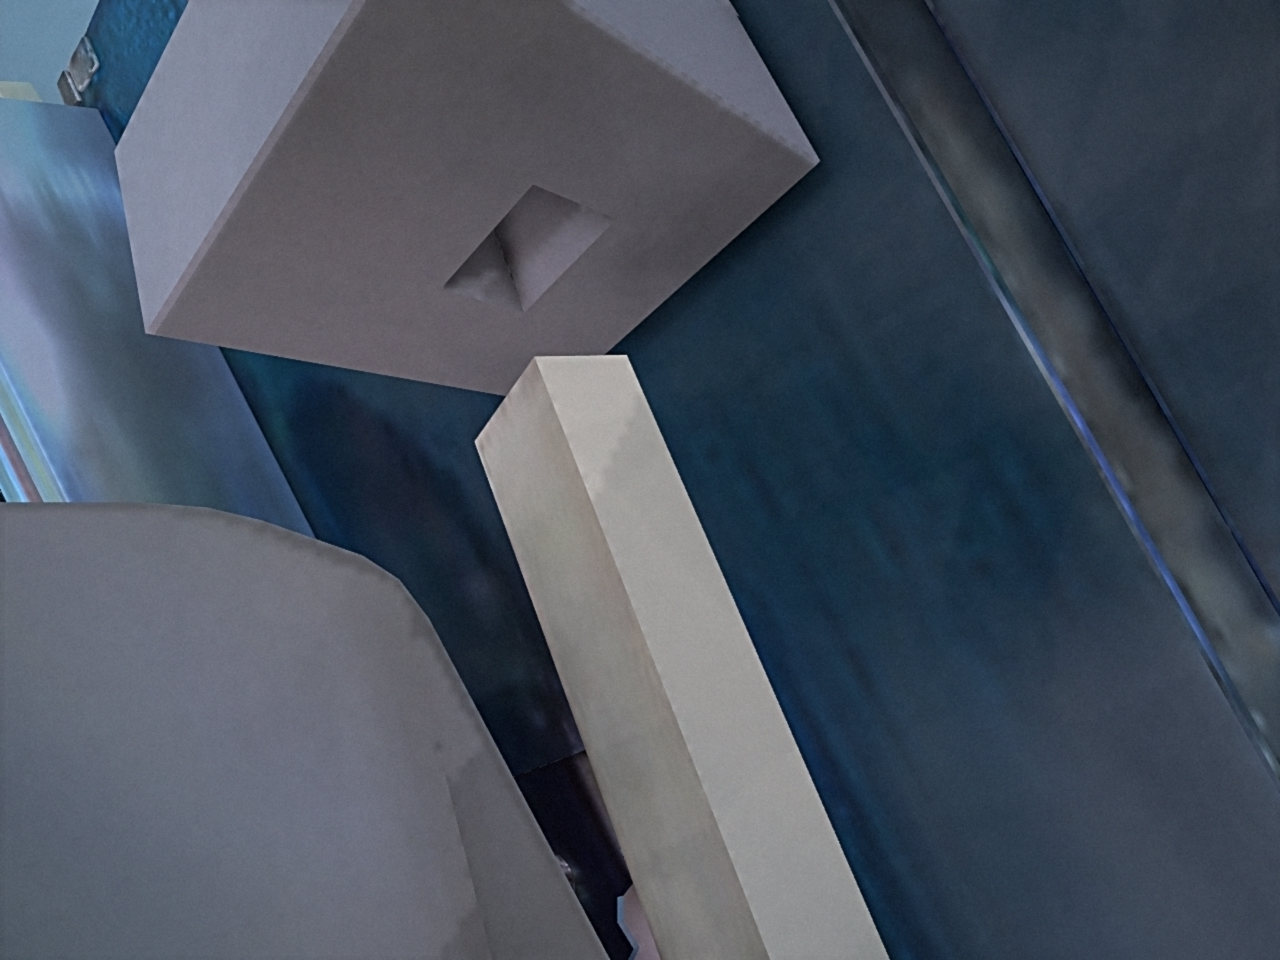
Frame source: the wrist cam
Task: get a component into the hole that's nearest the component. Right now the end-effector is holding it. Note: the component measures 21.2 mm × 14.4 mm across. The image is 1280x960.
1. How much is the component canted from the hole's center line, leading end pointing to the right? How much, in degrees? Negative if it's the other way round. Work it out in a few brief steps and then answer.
Leading end at [548, 397]
50 mm back along its center line: [685, 746]
If it were straight, that would be at [677, 748]
The difference has a component of 8.2 px to the right
At about 8.46 px/mm, that's 8.2 / 8.46 = 1.0 mm
Its back end leans asin(1.0 / 50) = 1° that way, so its leading end points to the left
Answer: -1

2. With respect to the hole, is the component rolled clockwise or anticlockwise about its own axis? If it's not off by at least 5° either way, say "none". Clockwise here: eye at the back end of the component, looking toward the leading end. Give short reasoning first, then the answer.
Across its leading end, its midline runs from [501, 399] to [591, 395]
Matched to the hole, that would run from [508, 391] to [584, 402]
So it's rolled about 15° anticlockwise
Answer: anticlockwise

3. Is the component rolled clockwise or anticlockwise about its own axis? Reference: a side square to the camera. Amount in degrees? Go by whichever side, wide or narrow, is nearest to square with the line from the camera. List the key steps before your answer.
Across its leading end, its midline runs from [501, 399] to [591, 395]
Square to the camera, that would run from [499, 416] to [596, 378]
So it's rolled about 35° clockwise
Answer: clockwise, 35°

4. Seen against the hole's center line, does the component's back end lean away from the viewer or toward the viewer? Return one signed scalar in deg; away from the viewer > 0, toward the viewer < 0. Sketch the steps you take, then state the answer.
If it were straight, the component would be seen about 61° from end-on
It's seen about 62° from end-on
Its back end leans 62 - 61 = 1° away from the viewer, so its leading end points toward the viewer
Answer: 1

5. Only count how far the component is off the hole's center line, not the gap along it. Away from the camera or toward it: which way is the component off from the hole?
toward

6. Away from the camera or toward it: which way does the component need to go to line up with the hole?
away
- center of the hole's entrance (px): [528, 254]
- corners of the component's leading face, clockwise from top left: [532, 351], [625, 350], [560, 434], [474, 441]
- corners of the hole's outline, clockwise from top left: [532, 184], [616, 219], [524, 312], [440, 289]
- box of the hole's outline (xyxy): [440, 184, 616, 312]
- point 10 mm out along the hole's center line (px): [546, 302]
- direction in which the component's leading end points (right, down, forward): [-0.36, -0.86, 0.35]
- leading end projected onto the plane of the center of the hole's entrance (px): [482, 219]
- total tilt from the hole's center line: 2°
